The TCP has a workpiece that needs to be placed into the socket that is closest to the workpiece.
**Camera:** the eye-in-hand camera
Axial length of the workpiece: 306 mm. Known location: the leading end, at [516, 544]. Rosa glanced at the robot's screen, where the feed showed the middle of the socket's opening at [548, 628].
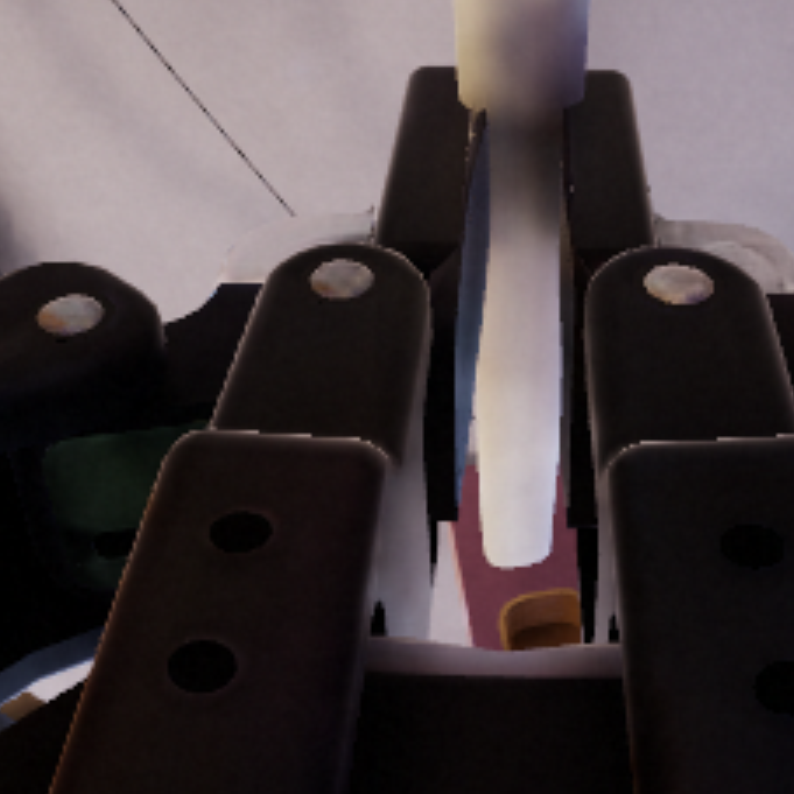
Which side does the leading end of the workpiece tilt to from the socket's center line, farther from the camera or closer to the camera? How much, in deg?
Farther, 6.8°
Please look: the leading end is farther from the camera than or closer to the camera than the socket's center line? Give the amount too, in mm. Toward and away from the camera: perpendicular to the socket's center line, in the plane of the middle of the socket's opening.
Closer, 3 mm
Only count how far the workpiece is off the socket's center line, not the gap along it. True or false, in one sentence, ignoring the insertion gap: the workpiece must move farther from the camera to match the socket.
True, it must move farther from the camera.
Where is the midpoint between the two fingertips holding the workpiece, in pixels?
[519, 149]
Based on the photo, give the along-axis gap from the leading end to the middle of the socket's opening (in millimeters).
42 mm
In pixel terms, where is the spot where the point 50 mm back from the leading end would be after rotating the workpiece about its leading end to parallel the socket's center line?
[512, 378]
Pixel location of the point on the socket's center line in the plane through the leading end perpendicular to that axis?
[550, 528]
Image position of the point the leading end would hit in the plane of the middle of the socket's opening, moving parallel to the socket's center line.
[519, 642]
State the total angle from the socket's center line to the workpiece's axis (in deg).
6.9°
